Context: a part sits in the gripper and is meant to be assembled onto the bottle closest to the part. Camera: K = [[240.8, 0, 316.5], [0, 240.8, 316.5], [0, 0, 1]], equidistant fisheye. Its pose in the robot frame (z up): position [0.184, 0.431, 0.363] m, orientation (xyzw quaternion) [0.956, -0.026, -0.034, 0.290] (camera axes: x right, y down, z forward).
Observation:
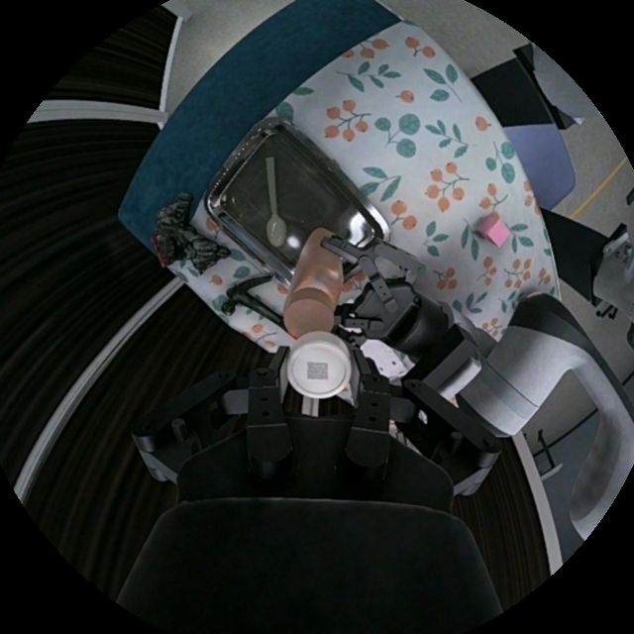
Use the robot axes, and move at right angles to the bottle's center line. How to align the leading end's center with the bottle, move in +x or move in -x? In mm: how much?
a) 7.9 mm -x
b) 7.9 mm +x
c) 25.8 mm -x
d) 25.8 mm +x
a
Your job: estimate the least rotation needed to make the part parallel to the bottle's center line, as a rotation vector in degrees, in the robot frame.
[18, -3, 0]
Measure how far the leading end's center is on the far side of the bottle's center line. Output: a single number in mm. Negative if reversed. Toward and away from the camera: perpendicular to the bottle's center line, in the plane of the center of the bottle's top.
13.6
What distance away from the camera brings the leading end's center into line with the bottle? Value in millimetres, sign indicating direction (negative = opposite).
-13.6
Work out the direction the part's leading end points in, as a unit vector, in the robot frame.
[-0.05, -0.32, -0.95]
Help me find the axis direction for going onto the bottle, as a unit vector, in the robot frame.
[0.00, 0.00, -1.00]
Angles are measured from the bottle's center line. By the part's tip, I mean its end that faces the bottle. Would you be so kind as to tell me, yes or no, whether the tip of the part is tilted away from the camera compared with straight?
Yes
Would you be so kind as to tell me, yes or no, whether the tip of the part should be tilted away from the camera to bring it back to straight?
No
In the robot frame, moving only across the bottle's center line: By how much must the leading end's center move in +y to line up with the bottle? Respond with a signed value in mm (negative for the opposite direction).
15.0
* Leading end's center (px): (319, 359)
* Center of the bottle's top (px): (308, 321)
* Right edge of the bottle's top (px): (333, 323)
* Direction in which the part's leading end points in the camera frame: [0.02, -0.26, 0.96]
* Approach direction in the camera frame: [0.05, -0.56, 0.83]
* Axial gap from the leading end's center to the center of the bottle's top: 24.6 mm
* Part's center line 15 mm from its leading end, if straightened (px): (318, 375)
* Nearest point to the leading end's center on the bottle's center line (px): (305, 343)
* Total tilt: 19°
